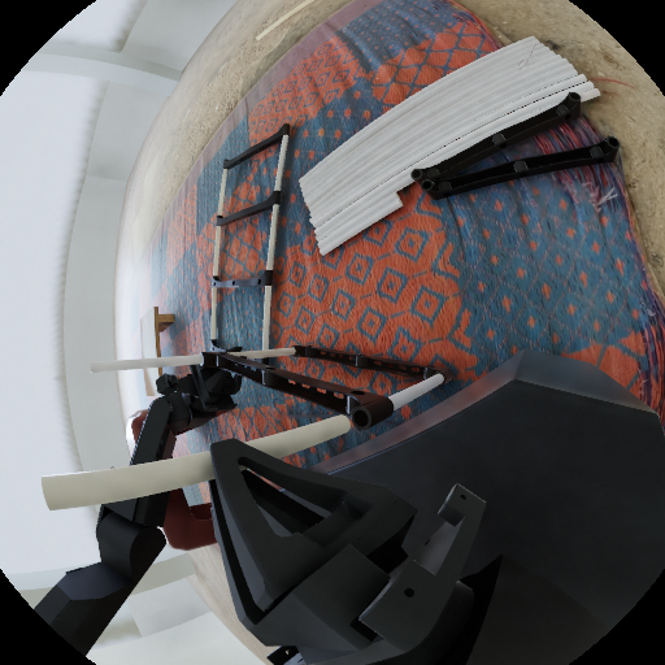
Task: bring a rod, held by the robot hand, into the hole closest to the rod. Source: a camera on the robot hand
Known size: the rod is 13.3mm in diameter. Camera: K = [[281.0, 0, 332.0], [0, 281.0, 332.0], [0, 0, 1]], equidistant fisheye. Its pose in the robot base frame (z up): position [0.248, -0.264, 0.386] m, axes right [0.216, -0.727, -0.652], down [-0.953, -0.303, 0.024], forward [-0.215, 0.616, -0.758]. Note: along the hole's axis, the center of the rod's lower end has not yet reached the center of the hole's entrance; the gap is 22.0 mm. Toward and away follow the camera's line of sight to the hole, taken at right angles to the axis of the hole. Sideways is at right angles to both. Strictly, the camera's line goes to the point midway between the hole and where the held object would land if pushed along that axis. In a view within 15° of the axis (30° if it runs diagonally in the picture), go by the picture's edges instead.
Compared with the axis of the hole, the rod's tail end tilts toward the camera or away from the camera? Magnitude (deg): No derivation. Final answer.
Toward, 3°

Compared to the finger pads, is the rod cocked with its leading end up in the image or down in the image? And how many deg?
0°

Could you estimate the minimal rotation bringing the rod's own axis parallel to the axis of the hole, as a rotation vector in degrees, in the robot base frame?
[-1, -3, 0]

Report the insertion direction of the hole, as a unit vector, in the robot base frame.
[0.00, 0.00, -1.00]

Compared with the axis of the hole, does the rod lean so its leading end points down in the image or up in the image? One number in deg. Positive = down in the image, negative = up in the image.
2

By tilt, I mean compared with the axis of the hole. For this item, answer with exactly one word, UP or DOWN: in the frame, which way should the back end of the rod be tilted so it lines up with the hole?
DOWN

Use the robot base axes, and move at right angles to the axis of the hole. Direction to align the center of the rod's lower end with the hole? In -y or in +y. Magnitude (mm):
-y, 1 mm

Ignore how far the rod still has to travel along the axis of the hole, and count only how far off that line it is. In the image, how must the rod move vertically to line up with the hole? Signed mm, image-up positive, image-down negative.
-2 mm

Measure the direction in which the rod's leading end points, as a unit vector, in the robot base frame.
[-0.06, 0.01, -1.00]
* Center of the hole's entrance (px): (360, 418)
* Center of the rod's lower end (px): (342, 423)
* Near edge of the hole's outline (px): (367, 415)
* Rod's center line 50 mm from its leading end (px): (289, 442)
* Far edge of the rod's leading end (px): (335, 426)
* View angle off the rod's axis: 40°
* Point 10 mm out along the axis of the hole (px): (353, 421)
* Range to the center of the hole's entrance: 21.6 cm
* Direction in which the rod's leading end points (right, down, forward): [0.63, 0.03, 0.78]
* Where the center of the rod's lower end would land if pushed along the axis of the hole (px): (360, 416)
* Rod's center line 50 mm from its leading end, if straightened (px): (287, 445)
